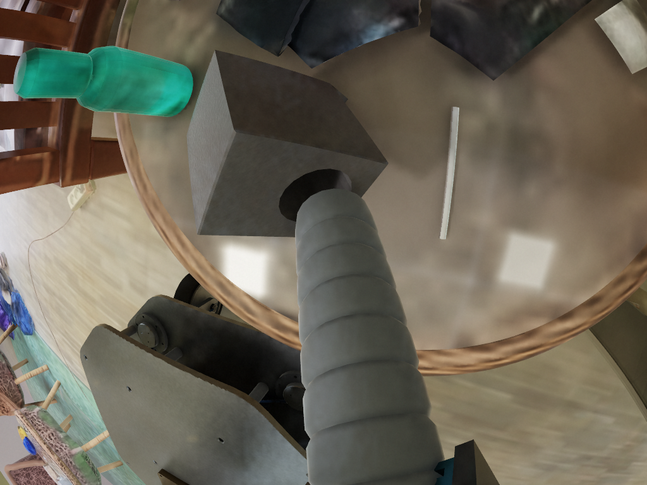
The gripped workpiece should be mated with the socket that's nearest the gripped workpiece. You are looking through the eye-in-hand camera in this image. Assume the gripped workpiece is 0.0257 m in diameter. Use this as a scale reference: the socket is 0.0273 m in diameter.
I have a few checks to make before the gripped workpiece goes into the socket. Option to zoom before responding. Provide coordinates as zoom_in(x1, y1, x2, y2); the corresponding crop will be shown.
zoom_in(180, 85, 580, 485)
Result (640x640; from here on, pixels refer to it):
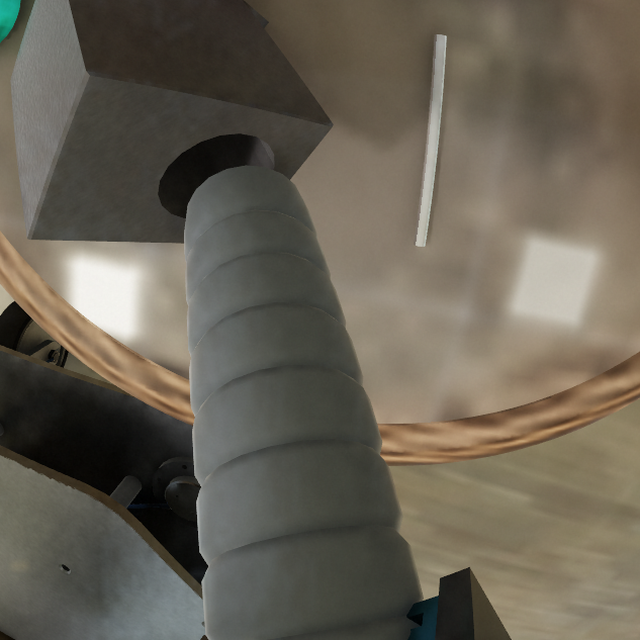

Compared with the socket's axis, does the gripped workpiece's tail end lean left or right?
Left

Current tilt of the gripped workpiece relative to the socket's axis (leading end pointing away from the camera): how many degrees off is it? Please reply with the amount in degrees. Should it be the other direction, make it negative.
21

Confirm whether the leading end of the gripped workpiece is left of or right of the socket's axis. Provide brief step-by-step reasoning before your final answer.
Leading end at [245, 215], socket at [217, 179]
Gap along the axis ≈ 11.6 mm
Pushed straight in, it lands at [226, 175]
Its miss has a component of 9.6 px right
Scale that way ≈ 4.49 px/mm
Offset = 9.6 / 4.49 = 2.1 mm
So: Right
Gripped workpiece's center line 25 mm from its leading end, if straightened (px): [292, 318]
